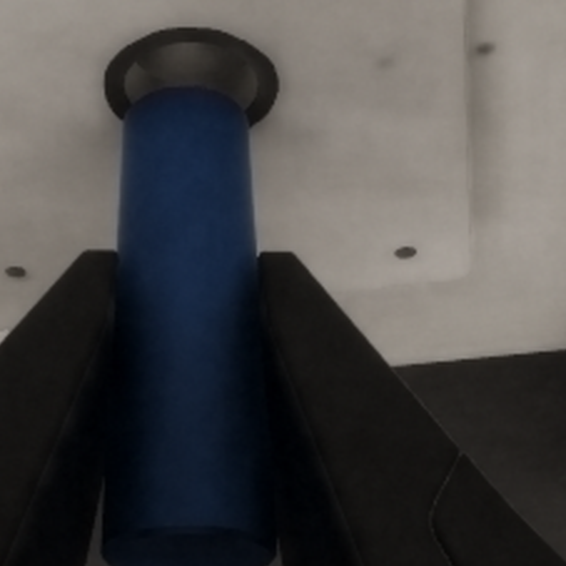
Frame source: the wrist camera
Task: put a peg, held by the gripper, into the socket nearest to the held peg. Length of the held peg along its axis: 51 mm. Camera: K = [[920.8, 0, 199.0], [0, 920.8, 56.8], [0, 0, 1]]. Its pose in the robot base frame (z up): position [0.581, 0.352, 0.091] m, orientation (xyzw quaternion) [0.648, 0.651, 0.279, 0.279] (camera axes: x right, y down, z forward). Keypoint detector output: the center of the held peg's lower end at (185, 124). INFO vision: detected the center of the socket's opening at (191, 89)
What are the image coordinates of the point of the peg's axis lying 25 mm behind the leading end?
(185, 301)

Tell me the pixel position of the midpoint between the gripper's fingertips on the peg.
(199, 271)

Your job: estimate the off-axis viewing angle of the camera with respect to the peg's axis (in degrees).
50

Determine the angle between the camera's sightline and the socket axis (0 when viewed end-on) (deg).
49

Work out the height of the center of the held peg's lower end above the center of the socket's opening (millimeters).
1

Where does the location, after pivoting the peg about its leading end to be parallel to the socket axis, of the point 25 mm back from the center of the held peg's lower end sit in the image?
(182, 302)

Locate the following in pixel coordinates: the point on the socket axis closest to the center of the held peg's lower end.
(190, 96)

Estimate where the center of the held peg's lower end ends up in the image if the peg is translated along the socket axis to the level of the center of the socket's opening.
(185, 117)

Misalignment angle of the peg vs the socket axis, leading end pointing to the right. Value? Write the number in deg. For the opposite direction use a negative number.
-1

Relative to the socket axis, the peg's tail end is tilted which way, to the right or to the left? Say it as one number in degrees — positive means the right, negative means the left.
+1

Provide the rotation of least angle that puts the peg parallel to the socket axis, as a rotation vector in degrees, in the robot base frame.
[1, 0, 0]

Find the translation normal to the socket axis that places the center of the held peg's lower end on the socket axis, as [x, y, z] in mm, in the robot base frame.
[-5.4, 0.7, 0.0]

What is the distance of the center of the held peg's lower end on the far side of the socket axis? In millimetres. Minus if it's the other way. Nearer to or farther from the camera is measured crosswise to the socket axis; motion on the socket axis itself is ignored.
+5

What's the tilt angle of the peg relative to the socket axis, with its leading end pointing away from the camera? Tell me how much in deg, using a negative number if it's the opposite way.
0

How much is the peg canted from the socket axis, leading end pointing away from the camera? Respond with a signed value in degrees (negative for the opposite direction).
0

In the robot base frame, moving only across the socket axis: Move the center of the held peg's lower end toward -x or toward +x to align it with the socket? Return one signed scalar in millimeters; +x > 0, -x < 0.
-5
